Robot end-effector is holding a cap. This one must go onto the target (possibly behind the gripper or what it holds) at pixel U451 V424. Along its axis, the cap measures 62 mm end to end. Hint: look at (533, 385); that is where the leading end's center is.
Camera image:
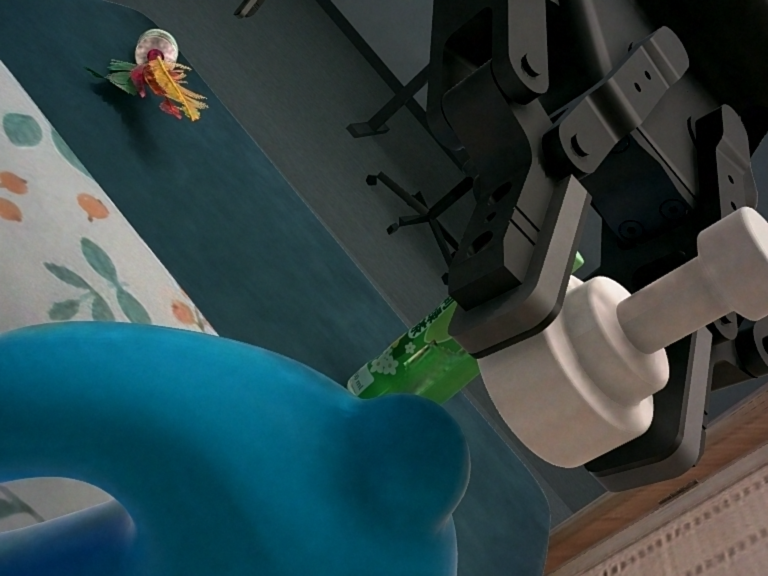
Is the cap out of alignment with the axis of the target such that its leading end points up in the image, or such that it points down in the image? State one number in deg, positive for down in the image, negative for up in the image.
-6
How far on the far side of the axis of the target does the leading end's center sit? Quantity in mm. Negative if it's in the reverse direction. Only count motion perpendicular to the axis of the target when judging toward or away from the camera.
2
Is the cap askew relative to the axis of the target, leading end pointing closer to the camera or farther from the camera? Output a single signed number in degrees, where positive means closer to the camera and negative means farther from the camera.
-13
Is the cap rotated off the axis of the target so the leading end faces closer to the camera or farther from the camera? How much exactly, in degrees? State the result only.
13 degrees farther
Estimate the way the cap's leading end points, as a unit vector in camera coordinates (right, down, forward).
[-0.68, 0.50, 0.54]
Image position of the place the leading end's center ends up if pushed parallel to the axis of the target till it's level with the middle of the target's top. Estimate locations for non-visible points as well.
(464, 436)
